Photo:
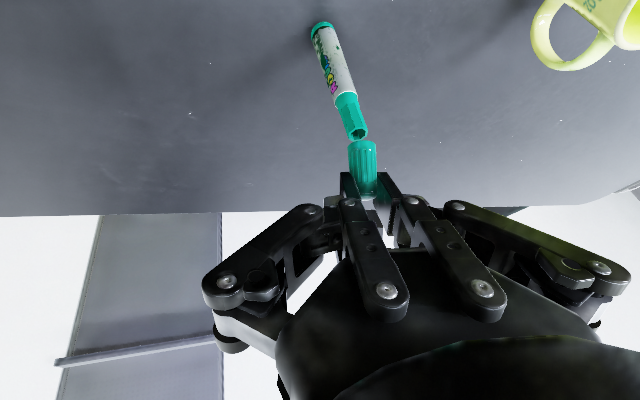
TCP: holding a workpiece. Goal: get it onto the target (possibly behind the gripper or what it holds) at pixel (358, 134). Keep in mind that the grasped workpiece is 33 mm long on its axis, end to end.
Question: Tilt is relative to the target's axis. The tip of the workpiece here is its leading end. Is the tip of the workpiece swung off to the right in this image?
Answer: Yes.
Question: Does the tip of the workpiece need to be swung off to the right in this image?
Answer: No.
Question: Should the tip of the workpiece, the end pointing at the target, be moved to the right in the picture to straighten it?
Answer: No
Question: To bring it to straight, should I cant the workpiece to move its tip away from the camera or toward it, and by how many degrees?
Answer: Tip away from the camera, 12°
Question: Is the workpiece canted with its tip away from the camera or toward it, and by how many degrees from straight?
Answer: Tip toward the camera, 12°
